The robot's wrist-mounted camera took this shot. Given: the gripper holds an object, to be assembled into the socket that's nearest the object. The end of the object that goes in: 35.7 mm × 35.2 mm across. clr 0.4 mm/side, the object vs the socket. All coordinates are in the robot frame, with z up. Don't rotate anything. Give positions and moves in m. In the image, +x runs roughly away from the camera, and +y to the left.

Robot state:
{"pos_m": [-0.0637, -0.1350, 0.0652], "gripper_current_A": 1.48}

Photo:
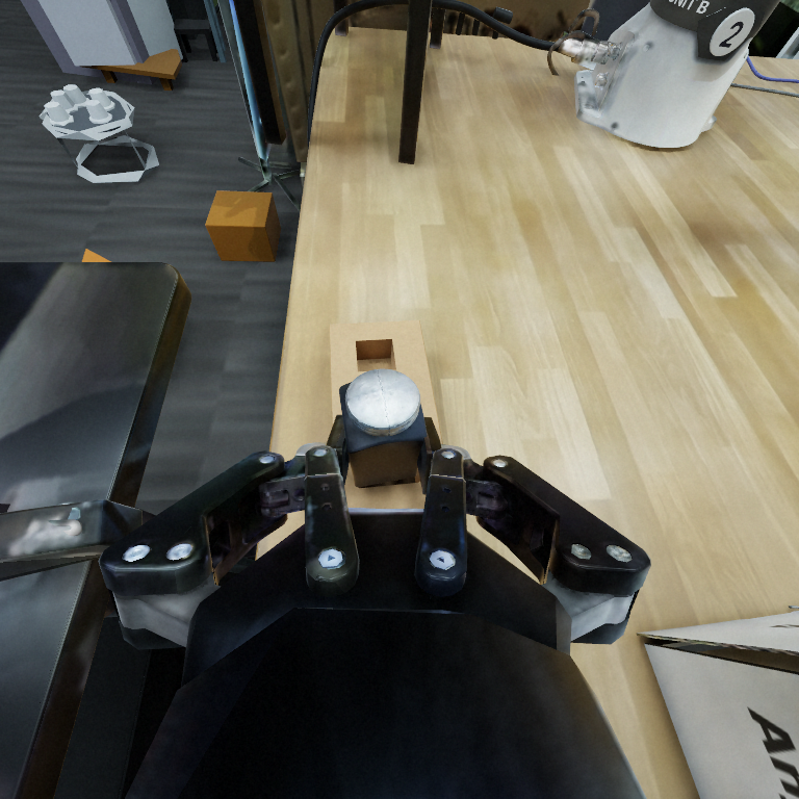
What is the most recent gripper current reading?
1.48 A
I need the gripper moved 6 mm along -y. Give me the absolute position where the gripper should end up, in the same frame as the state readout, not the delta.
[-0.0637, -0.1410, 0.0652]
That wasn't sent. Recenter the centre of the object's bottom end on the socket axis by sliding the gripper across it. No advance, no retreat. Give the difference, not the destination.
[-0.0008, -0.0029, 0.0000]
